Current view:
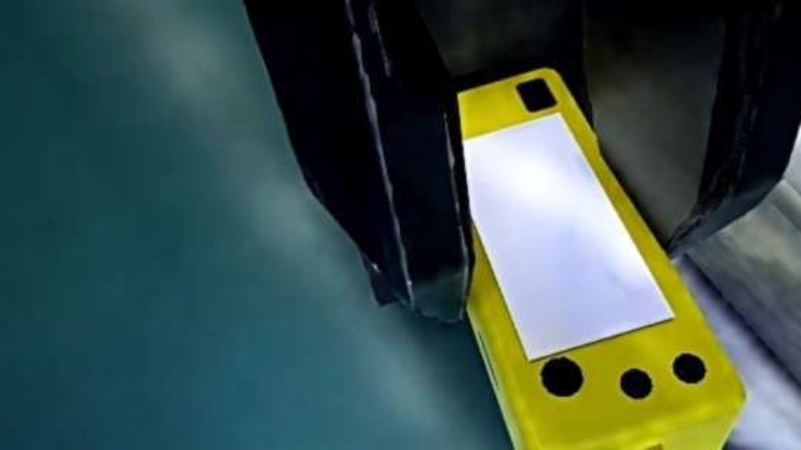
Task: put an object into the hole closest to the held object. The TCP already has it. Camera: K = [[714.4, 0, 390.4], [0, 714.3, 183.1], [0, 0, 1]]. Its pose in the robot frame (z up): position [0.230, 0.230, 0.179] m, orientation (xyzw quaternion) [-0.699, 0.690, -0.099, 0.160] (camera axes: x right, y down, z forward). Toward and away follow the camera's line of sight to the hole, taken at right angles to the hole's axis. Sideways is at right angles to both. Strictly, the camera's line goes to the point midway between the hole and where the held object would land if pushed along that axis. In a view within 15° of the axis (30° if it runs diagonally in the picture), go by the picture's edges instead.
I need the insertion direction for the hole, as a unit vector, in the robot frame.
[0.88, 0.27, -0.40]
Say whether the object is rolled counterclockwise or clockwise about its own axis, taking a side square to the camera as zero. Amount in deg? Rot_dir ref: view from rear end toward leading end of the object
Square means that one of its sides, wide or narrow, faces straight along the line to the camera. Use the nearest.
Clockwise, 12°
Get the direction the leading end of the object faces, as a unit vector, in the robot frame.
[0.91, 0.28, -0.32]
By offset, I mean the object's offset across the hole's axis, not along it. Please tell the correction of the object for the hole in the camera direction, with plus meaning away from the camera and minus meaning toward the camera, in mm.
+1 mm
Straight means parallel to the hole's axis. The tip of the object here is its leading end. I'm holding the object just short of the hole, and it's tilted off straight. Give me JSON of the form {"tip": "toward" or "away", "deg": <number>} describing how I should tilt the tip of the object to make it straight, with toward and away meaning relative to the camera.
{"tip": "away", "deg": 5}
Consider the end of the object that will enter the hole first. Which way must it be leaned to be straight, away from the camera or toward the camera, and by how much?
Away from the camera, 5°
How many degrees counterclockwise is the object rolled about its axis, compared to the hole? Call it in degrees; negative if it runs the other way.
1
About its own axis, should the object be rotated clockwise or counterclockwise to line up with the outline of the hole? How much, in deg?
Clockwise, 1°
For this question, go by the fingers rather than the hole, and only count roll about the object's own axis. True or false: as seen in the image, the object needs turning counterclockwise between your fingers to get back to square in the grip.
False
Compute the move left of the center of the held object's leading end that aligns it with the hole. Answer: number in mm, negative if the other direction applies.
2
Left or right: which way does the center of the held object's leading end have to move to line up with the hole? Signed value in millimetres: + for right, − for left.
-2
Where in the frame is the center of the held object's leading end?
(483, 124)
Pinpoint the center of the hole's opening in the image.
(469, 126)
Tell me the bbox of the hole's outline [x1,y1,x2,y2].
[380, 51, 546, 192]
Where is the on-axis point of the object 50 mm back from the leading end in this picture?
(601, 383)
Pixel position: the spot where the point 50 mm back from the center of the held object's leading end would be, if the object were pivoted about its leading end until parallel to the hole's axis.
(604, 368)
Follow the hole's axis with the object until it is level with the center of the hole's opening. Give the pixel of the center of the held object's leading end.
(479, 115)
